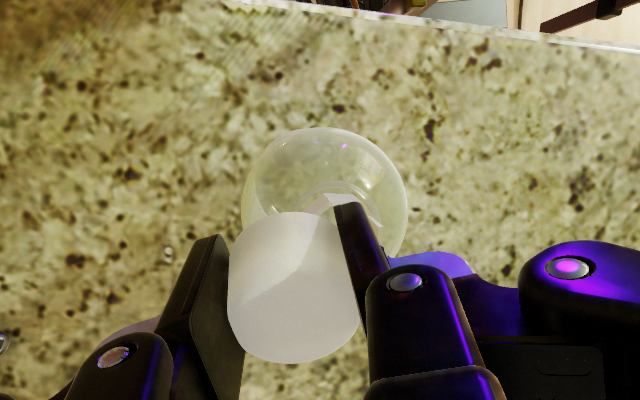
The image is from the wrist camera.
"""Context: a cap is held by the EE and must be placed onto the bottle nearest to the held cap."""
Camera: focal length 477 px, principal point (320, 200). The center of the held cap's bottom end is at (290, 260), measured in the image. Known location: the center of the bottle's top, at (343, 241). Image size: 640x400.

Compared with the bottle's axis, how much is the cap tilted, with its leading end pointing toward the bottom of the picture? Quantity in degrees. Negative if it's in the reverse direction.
-26
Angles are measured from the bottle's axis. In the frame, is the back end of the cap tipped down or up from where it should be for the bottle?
down
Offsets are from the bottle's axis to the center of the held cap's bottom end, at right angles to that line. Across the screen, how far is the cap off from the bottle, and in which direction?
14 mm to the left
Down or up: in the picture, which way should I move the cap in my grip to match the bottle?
up
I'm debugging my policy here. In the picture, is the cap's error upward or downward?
Downward
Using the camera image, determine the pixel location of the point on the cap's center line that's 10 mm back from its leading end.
(293, 291)
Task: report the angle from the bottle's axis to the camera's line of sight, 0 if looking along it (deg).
15
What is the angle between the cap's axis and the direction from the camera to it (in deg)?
42
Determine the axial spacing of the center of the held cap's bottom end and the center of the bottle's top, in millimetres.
14
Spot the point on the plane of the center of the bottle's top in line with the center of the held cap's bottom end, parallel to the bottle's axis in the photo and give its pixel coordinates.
(288, 245)
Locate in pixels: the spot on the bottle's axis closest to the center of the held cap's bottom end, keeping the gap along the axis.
(351, 255)
